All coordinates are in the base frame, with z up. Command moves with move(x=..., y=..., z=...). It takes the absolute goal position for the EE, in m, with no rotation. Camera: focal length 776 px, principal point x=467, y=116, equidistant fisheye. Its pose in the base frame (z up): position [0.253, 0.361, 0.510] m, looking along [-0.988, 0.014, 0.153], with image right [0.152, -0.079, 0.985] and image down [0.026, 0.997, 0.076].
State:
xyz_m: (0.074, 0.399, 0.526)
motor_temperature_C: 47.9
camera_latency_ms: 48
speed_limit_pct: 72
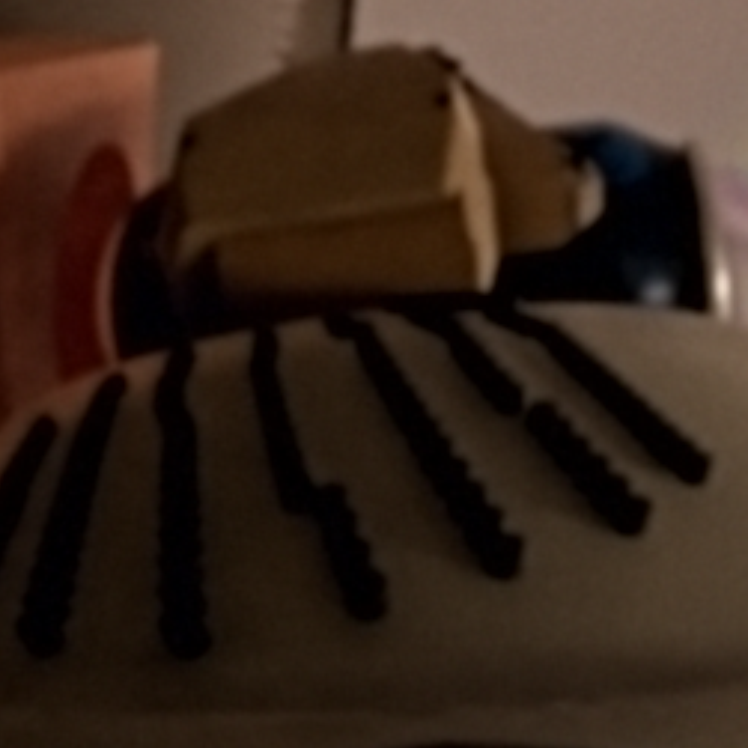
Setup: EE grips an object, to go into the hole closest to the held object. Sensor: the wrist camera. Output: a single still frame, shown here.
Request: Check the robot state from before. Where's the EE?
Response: (0.074, 0.399, 0.526)

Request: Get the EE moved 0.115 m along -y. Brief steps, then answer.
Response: Now at (0.074, 0.399, 0.526)
Move by (0.000, -0.115, 0.000)
x: 0.074 + 0.000 = 0.074
y: 0.399 - 0.115 = 0.284
z: 0.526 + 0.000 = 0.526
Answer: move(x=0.074, y=0.284, z=0.526)
